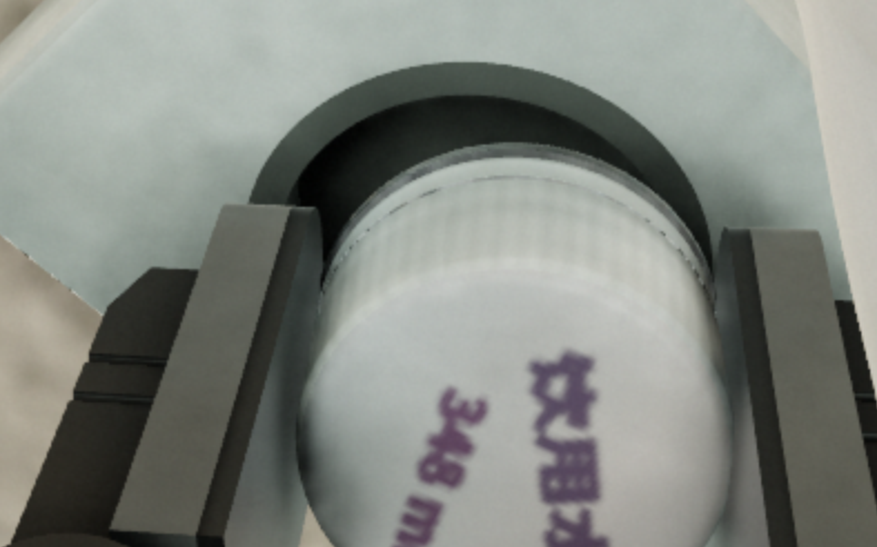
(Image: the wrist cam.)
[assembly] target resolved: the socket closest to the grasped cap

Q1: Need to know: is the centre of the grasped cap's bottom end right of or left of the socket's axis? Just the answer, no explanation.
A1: right
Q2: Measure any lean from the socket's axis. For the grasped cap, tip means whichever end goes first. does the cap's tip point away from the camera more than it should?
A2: yes
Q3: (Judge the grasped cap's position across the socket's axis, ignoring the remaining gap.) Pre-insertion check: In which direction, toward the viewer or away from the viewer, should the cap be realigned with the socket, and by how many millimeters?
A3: Away from the viewer, 1.7 mm
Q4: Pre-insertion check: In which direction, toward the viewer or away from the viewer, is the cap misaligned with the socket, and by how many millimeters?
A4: Toward the viewer, 1.7 mm
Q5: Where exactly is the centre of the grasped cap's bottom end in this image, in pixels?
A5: (516, 329)
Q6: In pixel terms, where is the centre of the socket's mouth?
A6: (475, 271)
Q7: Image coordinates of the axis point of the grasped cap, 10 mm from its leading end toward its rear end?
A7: (511, 394)
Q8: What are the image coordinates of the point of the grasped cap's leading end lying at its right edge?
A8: (717, 352)
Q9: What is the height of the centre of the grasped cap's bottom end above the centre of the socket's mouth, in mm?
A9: 9.6
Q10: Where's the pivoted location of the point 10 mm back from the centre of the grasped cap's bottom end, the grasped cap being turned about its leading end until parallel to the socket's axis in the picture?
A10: (508, 411)
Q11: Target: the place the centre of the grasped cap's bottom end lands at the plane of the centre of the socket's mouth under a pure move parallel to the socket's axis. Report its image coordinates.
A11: (522, 259)
